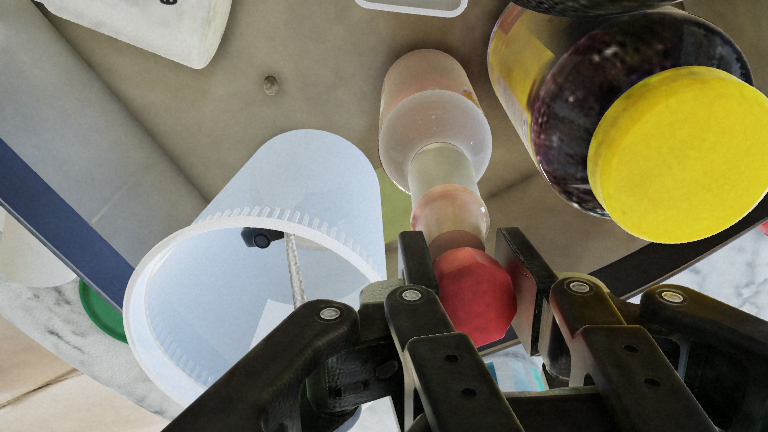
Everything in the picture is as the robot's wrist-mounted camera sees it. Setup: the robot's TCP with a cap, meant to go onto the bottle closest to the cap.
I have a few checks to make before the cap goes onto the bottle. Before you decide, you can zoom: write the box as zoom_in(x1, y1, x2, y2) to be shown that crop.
zoom_in(400, 200, 550, 350)
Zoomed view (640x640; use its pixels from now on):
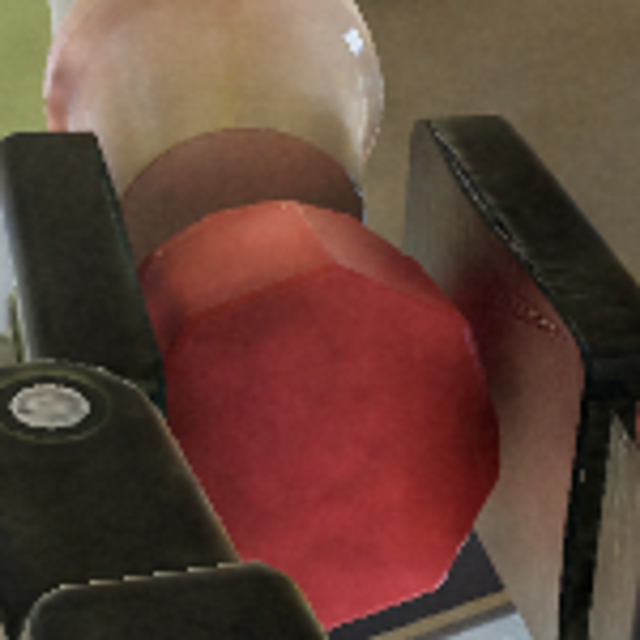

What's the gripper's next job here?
Swing the cap's rear end 8° left and 13° farther from the camera, pivoting on its leading end. Shift the cap 5.2 mm closer to the camera. Then push it straight on.
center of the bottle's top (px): [239, 237]
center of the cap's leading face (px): [268, 372]
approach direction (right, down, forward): [0.01, -0.48, 0.88]
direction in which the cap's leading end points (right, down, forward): [-0.07, -0.24, 0.97]
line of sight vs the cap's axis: 24°
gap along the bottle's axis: 9.2 mm
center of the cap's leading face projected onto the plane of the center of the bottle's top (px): [254, 296]
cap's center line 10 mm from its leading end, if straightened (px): [285, 464]
